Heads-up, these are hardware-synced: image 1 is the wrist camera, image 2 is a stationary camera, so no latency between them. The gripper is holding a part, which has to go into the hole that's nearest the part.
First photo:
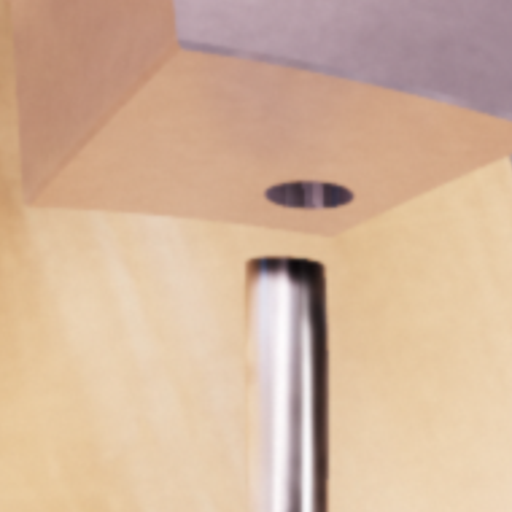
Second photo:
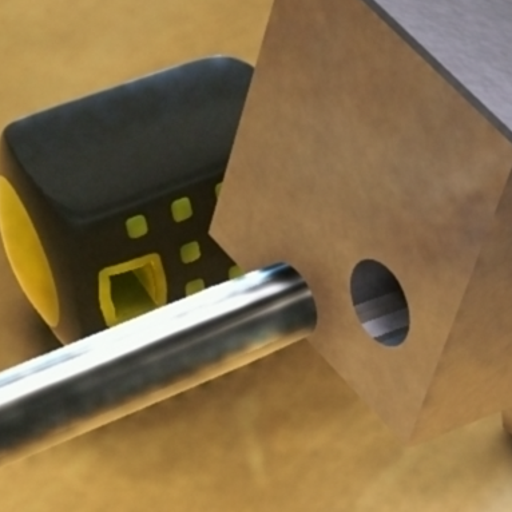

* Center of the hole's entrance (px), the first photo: [309, 195]
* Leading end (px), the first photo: [285, 264]
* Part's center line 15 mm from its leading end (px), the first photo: [286, 402]
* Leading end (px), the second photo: [292, 299]
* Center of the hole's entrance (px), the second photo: [379, 302]
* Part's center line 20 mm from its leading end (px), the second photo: [128, 364]
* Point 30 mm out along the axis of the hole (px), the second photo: [142, 388]
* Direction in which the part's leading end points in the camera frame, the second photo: [0.80, -0.33, 0.50]
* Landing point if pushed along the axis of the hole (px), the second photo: [359, 276]
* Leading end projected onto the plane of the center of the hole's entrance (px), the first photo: [279, 188]
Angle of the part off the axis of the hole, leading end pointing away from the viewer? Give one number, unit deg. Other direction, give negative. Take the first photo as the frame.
-3
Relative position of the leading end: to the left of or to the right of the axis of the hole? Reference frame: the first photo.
Left
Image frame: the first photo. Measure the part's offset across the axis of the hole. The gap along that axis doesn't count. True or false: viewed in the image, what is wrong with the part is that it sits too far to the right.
False
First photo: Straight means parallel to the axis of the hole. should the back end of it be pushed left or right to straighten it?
right
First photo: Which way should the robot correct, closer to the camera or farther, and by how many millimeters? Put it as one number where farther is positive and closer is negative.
+2.3 mm
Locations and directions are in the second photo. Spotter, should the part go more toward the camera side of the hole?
Yes
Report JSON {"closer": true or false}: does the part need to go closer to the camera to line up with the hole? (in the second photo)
{"closer": true}
